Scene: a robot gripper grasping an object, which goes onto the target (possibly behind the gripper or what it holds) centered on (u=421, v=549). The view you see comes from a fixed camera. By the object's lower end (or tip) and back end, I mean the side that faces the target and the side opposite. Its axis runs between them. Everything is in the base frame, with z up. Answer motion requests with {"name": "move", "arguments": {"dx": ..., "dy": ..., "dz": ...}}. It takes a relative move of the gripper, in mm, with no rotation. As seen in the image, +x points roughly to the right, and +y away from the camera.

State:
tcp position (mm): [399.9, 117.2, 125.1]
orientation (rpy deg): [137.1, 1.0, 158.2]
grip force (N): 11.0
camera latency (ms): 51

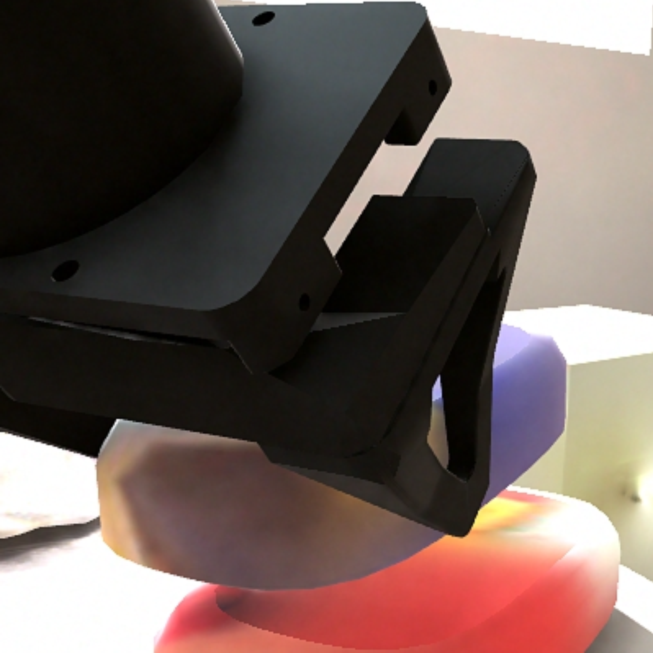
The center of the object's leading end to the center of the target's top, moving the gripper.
{"name": "move", "arguments": {"dx": 10.9, "dy": 27.5, "dz": -27.0}}

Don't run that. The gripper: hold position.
{"name": "move", "arguments": {"dx": 0.0, "dy": 0.0, "dz": 0.0}}
